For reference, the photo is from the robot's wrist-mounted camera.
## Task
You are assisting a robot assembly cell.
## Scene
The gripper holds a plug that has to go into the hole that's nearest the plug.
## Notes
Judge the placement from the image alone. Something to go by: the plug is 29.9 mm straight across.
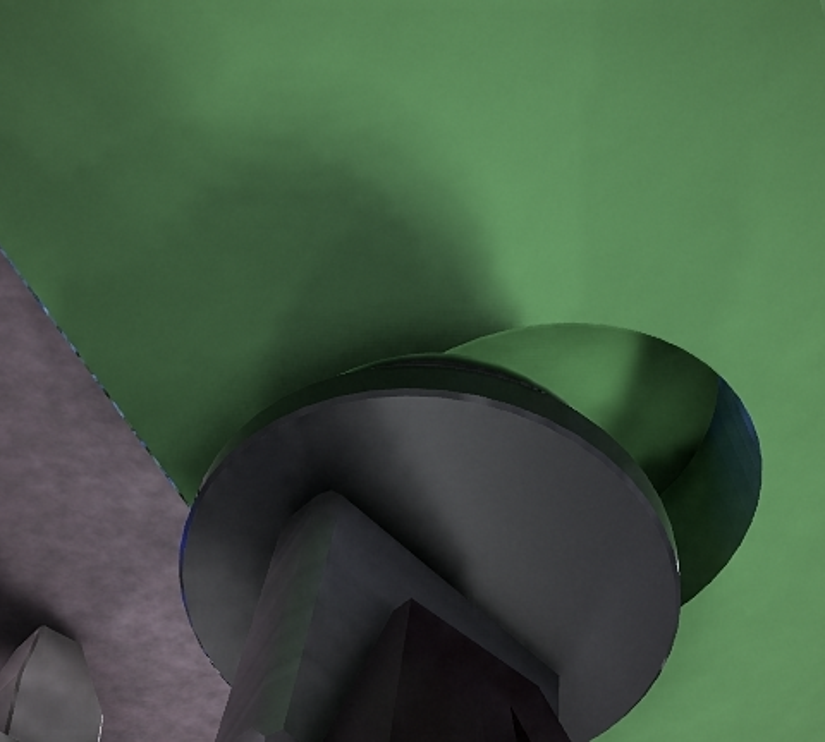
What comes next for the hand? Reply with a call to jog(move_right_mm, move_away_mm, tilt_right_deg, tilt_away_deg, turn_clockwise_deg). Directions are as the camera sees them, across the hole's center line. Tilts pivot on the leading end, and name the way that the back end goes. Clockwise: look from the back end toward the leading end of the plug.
jog(6.9, 7.3, 9, 6, 0)
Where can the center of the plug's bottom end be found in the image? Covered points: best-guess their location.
(443, 485)
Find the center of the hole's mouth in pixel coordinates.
(546, 506)
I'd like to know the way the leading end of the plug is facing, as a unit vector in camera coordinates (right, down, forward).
[0.09, -0.52, 0.85]
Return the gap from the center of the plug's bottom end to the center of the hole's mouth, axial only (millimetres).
4
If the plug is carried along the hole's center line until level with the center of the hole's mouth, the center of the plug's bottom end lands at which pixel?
(438, 446)
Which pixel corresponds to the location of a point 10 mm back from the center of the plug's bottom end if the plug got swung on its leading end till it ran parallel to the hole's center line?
(457, 591)
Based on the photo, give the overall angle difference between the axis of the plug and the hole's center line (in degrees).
11
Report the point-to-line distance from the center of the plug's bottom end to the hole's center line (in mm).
10
